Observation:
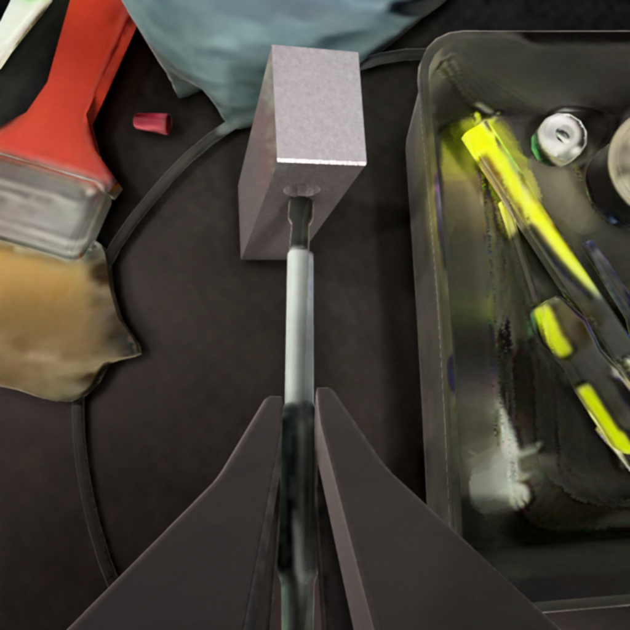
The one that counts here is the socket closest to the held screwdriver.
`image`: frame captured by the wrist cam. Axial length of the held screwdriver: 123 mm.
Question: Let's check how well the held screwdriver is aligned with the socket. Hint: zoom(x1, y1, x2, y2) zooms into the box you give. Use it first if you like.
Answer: zoom(200, 150, 370, 320)
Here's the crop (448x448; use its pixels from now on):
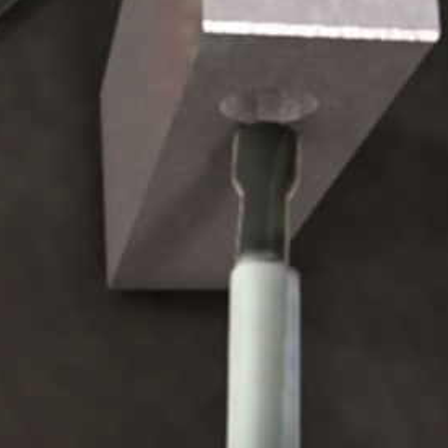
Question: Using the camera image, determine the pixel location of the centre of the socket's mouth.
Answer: [268, 106]
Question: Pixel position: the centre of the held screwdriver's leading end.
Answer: [267, 134]
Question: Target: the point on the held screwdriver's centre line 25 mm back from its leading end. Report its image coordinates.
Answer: [265, 386]
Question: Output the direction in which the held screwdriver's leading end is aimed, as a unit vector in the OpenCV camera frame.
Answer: [0.00, -0.93, 0.36]
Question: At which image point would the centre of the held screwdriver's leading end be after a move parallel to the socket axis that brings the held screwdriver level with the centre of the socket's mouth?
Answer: [266, 124]
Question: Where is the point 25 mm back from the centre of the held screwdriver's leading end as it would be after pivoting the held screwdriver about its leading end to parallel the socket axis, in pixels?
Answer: [282, 402]
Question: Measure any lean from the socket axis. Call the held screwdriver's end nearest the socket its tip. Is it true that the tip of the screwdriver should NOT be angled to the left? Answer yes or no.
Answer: no
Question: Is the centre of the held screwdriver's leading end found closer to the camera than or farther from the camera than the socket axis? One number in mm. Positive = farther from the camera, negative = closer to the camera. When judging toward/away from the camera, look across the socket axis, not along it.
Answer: +4.4
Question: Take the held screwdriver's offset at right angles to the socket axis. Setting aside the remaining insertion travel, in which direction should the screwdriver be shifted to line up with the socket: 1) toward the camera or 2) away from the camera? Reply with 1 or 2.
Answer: 1
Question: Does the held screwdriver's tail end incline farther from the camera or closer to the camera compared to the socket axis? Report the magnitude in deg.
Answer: Closer, 12 degrees
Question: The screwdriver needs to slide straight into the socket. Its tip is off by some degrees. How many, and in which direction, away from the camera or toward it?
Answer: 12 degrees, away from the camera.
